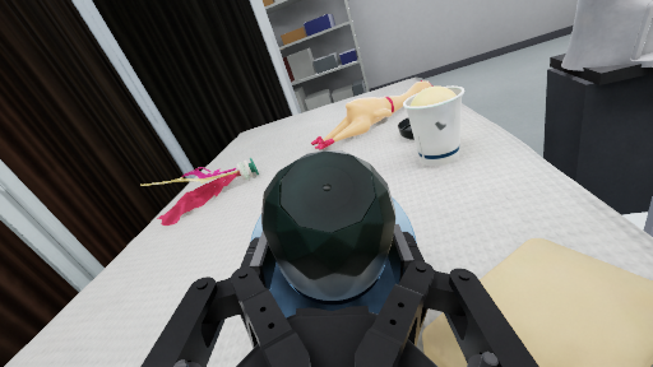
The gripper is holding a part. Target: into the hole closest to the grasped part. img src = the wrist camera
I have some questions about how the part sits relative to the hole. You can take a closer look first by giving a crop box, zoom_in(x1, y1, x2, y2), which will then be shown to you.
zoom_in(190, 120, 410, 340)
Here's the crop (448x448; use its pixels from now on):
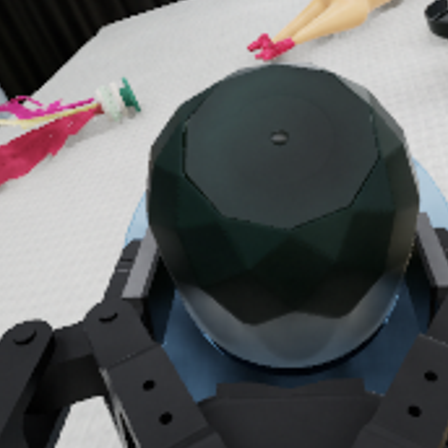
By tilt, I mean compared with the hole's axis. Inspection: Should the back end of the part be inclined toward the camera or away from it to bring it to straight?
The back end should be inclined 5.9° toward the camera.
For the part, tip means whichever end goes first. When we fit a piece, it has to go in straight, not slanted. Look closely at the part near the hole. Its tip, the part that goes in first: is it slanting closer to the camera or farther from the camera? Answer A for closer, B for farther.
A
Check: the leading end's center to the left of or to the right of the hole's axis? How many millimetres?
0 mm
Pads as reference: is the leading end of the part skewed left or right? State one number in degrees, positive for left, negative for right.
-0.5
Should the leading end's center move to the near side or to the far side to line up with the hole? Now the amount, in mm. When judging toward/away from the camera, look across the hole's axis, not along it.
1 mm to the near side
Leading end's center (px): (288, 245)
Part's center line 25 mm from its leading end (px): (285, 213)
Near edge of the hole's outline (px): (305, 375)
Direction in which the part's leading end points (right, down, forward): [0.05, 0.55, 0.83]
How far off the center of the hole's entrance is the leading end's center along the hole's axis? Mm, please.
Can't tell exactly at this size: roughly 1 to 22 mm. A closer look would help.
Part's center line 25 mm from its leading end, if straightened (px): (285, 221)
